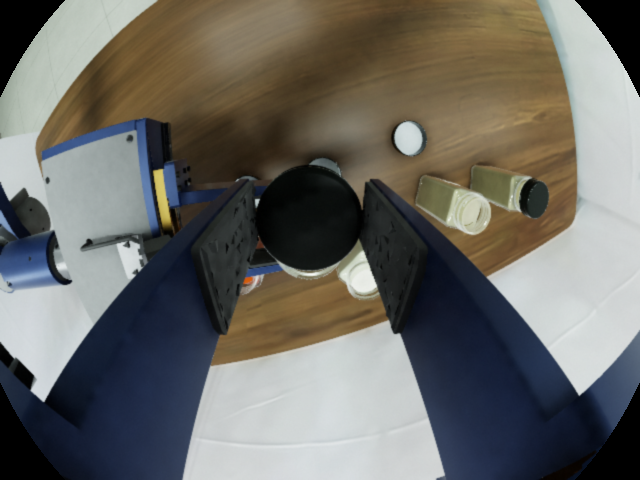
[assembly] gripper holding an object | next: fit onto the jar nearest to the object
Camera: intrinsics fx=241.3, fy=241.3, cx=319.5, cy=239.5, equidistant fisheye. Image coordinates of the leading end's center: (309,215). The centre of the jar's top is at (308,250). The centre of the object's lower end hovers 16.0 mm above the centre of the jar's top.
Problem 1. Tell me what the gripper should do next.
Tilt the object's back end 5° away from the camera, pivoting on its leading end. Move the object 23.7 mm away from the camera. Then push it straight on.
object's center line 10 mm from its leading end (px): (309,220)
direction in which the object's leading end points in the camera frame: [-0.03, -0.30, 0.95]
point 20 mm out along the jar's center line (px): (307,270)
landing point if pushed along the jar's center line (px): (310,205)
